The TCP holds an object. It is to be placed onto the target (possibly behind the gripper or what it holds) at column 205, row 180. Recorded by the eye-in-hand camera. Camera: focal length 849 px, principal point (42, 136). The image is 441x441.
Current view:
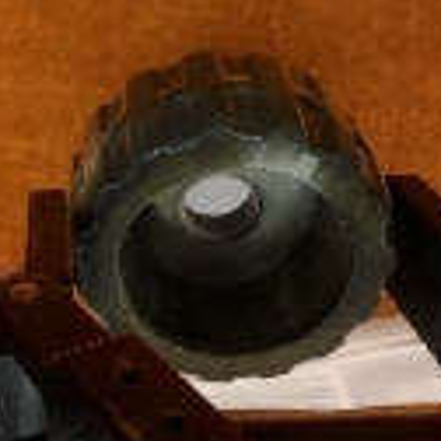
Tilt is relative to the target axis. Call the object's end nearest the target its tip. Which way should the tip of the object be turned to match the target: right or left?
Right
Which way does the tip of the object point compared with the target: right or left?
Left
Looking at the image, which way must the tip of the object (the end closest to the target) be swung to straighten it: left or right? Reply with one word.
right
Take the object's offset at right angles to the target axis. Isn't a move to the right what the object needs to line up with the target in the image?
No
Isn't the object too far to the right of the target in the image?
Yes
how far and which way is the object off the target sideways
1.9 mm right
